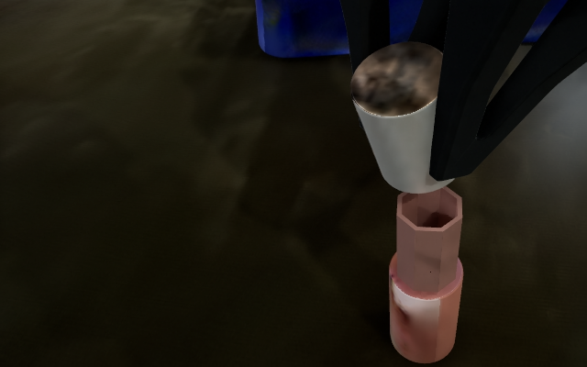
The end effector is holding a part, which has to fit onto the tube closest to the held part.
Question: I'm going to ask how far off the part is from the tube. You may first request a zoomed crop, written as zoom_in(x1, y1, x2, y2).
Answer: zoom_in(240, 30, 510, 300)
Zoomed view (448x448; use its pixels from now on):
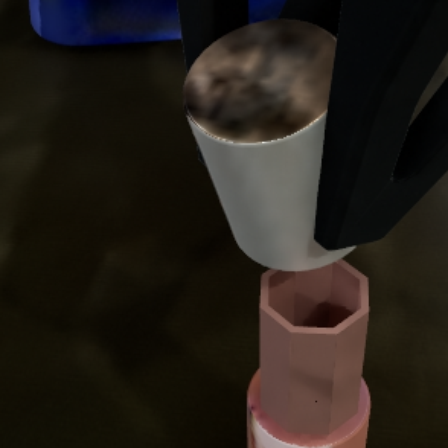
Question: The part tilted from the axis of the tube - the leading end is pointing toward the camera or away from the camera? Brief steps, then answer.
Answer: If it were straight, the part would be seen about 46° from end-on
It's seen about 37° from end-on
Its tail end leans 46 - 37 = 9° toward the camera, so its leading end points away from the camera
=> Away
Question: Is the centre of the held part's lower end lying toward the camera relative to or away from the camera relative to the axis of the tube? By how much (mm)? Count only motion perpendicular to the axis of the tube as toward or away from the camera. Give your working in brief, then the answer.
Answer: Leading end at (302, 212), tube at (314, 292)
Gap along the axis ≈ 12.8 mm
Pushed straight on, it lands at (300, 260)
Its miss has a component of 30.9 px away from the camera
Scale that way ≈ 3.98 px/mm
Offset = 30.9 / 3.98 = 7.8 mm
=> Away, 7.8 mm
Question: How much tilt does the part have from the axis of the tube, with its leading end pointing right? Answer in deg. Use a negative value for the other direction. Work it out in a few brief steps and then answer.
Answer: Leading end at (302, 212)
30 mm back along its center line: (270, 102)
If it were straight, that would be at (307, 78)
The difference has a component of 35.9 px left
At about 6.41 px/mm, that's 35.9 / 6.41 = 5.6 mm
Its tail end leans asin(5.6 / 30) = 11° that way, so its leading end points right
=> 11
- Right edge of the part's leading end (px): (376, 207)
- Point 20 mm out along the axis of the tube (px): (318, 215)
